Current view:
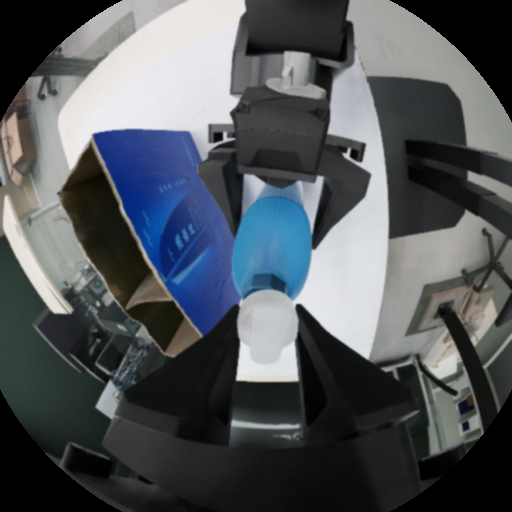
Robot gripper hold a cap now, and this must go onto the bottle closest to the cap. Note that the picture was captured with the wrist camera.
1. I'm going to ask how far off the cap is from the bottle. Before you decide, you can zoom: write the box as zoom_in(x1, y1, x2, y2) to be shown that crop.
zoom_in(210, 270, 320, 380)
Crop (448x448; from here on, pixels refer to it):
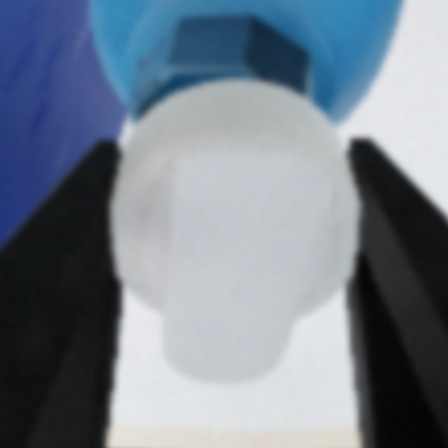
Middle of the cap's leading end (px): (234, 179)
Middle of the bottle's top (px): (219, 132)
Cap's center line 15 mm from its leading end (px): (235, 248)
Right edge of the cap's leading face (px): (346, 190)
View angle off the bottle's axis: 46°
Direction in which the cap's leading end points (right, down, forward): [0.04, -0.31, 0.95]
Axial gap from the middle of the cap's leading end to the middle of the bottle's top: 4.9 mm
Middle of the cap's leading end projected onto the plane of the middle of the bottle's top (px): (238, 153)
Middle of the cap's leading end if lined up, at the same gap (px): (214, 158)

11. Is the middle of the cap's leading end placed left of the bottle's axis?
No

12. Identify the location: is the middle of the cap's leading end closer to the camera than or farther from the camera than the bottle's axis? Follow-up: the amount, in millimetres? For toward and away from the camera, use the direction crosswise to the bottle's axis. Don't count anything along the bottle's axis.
3.6 mm farther

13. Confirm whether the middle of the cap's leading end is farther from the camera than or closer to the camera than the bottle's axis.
Farther

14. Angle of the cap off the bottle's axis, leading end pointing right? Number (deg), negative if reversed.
-5

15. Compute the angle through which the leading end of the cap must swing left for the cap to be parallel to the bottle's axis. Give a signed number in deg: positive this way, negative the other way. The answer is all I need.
-5

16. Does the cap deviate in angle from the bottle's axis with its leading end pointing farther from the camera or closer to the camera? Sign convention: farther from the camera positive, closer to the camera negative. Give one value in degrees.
15
